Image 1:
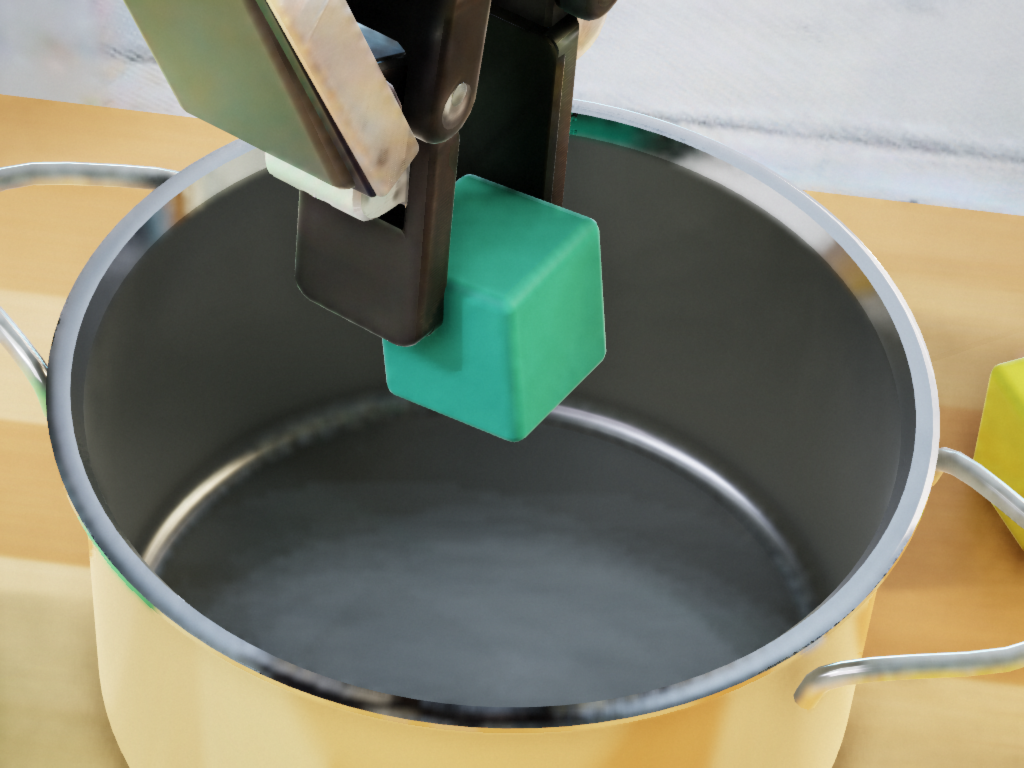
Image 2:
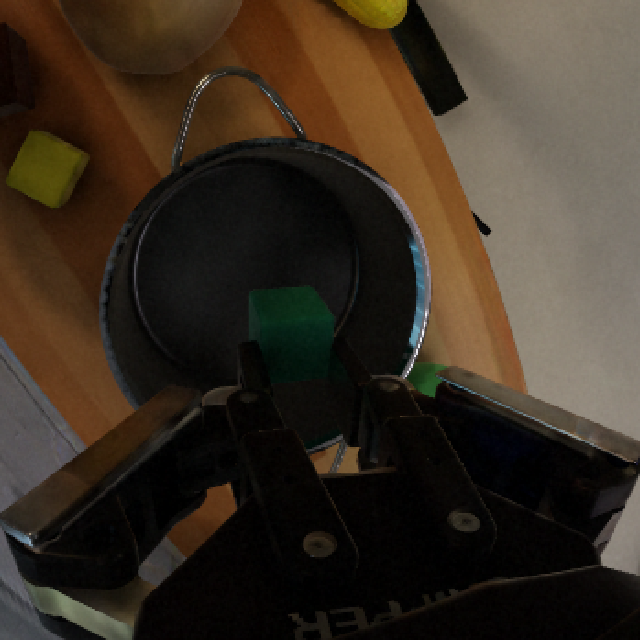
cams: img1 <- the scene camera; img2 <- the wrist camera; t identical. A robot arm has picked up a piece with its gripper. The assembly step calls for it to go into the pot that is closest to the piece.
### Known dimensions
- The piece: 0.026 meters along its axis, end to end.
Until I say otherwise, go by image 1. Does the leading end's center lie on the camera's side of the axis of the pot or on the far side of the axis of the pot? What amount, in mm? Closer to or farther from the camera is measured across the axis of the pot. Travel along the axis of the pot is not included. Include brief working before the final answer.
Image 1: leading end at (497, 377), pot at (495, 381)
Image 2: leading end at (280, 316), pot at (277, 317)
Let g be the gap along the axis, d the offset away from image 1's camera, and s the offset to the right in image 1
s ≈ 0.3 mm
In image 1 it looks 0.6 mm out along the axis: 0.71 g + 0.71 d = 0.6
In image 2 it looks 1.1 mm across the axis (right is positive): -1.0 d + 0.03 s = 1.1
Solving: g = 1.9 mm, d = -1.1 mm
=> Camera's side, 1.1 mm
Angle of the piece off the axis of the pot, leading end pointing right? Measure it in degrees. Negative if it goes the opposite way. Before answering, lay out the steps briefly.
Leading end at (497, 377)
20 mm back along its center line: (488, 268)
If it were straight, that would be at (504, 277)
The difference has a component of 16.4 px left
At about 7.09 px/mm, that's 16.4 / 7.09 = 2.3 mm
Its rear end leans asin(2.3 / 20) = 7° that way, so its leading end points right
=> 7
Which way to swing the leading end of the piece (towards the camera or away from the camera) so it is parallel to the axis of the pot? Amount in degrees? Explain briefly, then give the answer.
If it were straight, the piece would be seen about 45° from end-on
It's seen about 50° from end-on
Its rear end leans 50 - 45 = 5° away from the camera, so its leading end points towards the camera
=> Away, 5°
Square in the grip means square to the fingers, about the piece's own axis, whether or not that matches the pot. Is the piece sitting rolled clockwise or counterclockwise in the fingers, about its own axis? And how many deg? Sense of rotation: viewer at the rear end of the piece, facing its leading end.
0°
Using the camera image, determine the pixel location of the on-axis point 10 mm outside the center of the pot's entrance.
(498, 332)
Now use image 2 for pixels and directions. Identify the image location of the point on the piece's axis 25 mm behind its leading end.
(297, 350)
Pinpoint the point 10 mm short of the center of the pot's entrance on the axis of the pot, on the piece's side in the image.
(284, 326)
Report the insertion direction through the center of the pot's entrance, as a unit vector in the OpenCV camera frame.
[-0.11, -0.26, 0.96]
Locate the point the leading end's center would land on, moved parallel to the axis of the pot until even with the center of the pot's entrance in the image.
(279, 314)
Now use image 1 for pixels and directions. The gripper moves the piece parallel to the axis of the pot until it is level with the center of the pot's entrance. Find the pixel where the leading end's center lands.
(496, 386)
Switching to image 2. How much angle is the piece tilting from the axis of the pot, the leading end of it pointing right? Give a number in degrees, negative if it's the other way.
0
